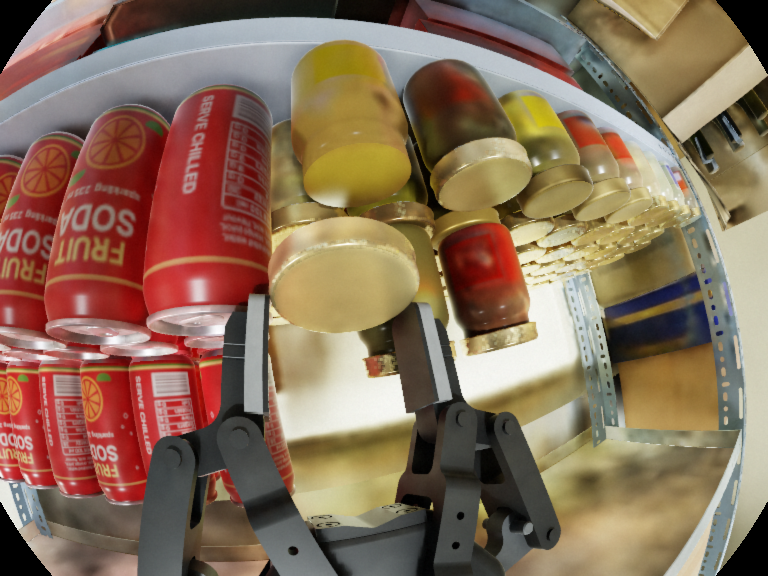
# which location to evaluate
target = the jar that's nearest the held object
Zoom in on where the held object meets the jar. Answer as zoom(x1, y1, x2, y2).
zoom(180, 60, 500, 380)
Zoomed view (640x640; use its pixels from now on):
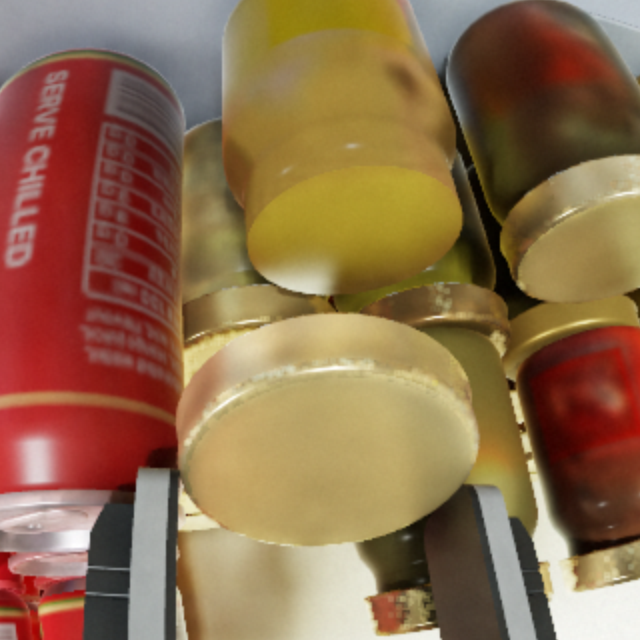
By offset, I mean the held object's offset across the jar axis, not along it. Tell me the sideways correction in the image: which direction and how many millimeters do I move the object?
Right, 11.2 mm
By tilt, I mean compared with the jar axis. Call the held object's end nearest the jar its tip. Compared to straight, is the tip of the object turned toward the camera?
No
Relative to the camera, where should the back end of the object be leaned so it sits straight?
Away from the camera
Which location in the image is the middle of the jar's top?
(356, 239)
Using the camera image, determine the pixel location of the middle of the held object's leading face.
(325, 425)
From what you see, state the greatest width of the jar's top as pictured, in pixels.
218
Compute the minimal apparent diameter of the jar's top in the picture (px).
123
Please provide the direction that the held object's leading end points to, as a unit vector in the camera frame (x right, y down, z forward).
[-0.18, -0.80, 0.58]
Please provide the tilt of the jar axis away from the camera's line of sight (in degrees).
55
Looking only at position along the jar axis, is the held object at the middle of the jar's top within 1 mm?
No
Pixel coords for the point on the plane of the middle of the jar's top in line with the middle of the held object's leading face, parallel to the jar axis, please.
(299, 245)
